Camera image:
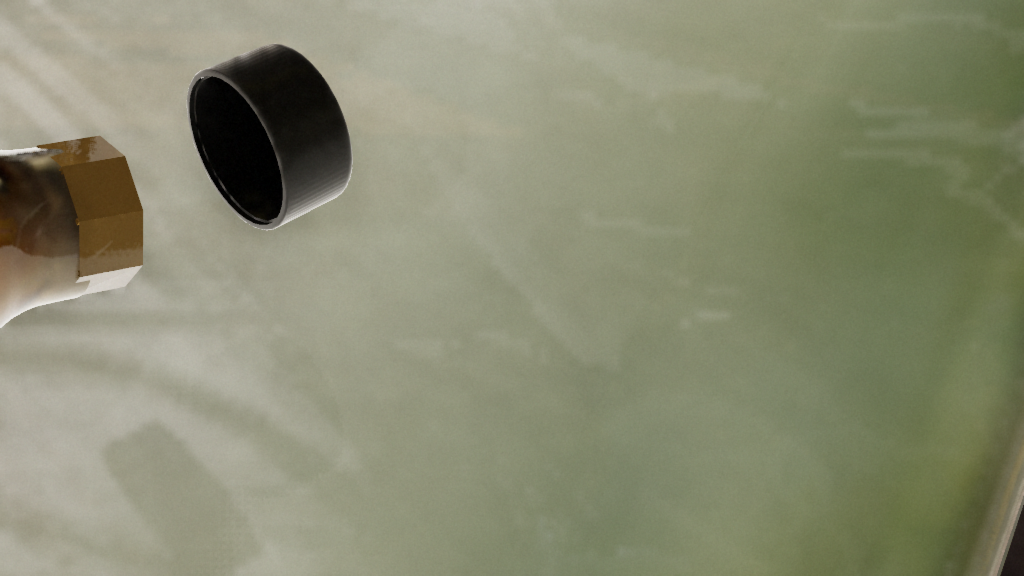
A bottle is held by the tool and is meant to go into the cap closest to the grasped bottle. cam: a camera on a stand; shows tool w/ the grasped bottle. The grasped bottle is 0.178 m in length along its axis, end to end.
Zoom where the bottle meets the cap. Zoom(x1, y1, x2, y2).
zoom(0, 0, 450, 450)
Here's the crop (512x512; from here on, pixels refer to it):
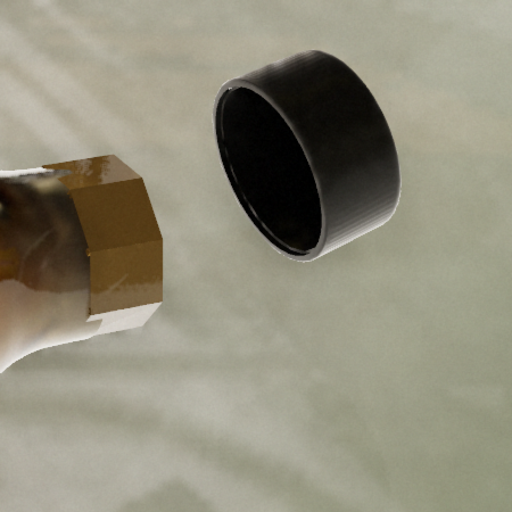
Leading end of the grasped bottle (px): x=129, y=240
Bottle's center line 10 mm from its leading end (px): x=66, y=250
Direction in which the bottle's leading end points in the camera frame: [0.83, -0.17, 0.53]
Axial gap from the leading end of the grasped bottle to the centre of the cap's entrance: 26 mm
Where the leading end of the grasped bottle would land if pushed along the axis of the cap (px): x=272, y=176

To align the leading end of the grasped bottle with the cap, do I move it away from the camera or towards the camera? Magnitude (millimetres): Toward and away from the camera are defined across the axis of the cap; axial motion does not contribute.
0 mm

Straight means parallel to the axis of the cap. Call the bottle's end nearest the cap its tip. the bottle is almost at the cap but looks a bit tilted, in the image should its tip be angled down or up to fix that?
its tip should be angled up.

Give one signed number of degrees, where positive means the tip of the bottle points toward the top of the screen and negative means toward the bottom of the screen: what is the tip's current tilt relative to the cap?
-14
